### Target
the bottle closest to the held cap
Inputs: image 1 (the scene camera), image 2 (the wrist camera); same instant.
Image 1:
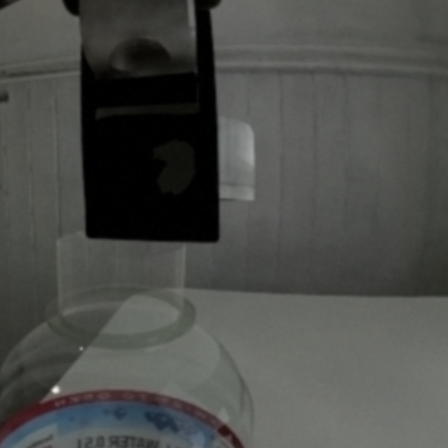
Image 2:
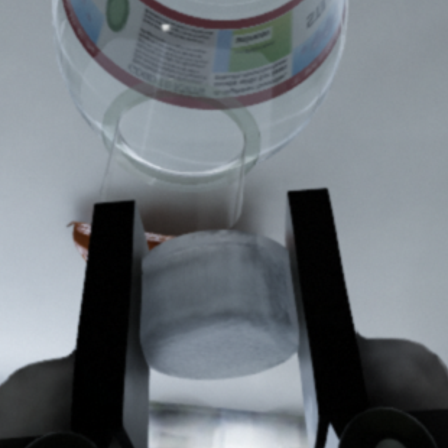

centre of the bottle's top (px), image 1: (120,307)
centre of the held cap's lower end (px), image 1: (183,198)
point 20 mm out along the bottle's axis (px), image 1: (121,207)
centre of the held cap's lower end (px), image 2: (215,274)
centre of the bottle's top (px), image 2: (180,144)
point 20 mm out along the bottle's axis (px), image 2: (166,233)
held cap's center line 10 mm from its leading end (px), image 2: (218,326)
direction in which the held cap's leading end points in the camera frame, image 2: [-0.07, -0.78, 0.62]
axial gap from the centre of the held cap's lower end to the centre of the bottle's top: 20.8 mm
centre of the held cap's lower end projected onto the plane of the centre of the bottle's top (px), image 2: (224,183)
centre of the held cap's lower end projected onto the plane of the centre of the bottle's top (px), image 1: (180,296)
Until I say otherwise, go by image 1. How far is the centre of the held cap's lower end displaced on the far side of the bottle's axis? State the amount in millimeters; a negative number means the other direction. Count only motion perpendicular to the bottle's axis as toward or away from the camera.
+6.4
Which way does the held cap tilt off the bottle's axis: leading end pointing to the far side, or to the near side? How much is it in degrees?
near side, 8°
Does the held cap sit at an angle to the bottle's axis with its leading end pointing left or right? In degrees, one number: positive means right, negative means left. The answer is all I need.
-1
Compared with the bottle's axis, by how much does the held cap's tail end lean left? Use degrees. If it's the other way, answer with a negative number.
-1
